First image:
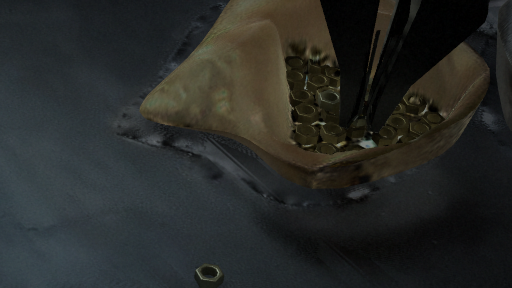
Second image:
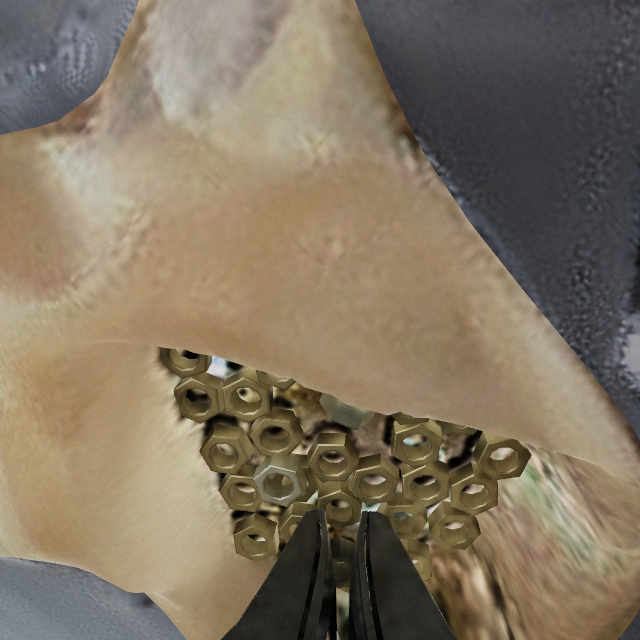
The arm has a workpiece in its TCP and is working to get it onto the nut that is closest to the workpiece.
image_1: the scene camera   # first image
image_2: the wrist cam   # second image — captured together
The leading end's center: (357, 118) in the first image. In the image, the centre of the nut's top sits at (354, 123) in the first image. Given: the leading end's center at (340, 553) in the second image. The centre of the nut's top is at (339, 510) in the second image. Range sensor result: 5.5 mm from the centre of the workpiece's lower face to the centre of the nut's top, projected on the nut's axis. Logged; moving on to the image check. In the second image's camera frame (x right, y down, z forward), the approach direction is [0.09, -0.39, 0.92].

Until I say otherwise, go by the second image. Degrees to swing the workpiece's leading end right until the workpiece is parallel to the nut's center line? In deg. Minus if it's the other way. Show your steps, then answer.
Leading end at (340, 553)
10 mm back along its center line: (340, 607)
If it were straight, that would be at (336, 601)
The difference has a component of 4.1 px right
At about 6.36 px/mm, that's 4.1 / 6.36 = 0.6 mm
Its rear end leans asin(0.6 / 10) = 3° that way, so its leading end points left
Answer: 3

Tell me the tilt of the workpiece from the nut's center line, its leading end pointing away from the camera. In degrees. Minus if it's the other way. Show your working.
If it were straight, the workpiece would be seen about 45° from end-on
It's seen about 53° from end-on
Its rear end leans 53 - 45 = 8° away from the camera, so its leading end points toward the camera
Answer: -8

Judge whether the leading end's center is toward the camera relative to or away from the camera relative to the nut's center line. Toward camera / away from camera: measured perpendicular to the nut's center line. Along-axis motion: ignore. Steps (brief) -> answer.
The second image: leading end at (340, 553), nut at (339, 510)
The first image: leading end at (357, 118), nut at (354, 123)
Let g be the gap along the axis, d the offset away from the second image's camera, and s the offset to the right in the second image
s ≈ 0.8 mm
In the second image it looks 6.9 mm out along the axis: 0.66 g + 0.75 d = 6.9
In the first image it looks 1.9 mm out along the axis: 0.81 g - 0.59 d - 0.02 s = 1.9
Solving: g = 5.5 mm, d = 4.3 mm
Answer: away
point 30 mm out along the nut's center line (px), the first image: (369, 53)
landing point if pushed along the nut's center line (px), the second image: (342, 530)
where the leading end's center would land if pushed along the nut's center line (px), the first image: (355, 130)

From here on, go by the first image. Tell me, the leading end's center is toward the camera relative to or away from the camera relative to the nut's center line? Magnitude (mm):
toward, 4.3 mm

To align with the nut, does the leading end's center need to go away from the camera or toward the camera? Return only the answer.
away
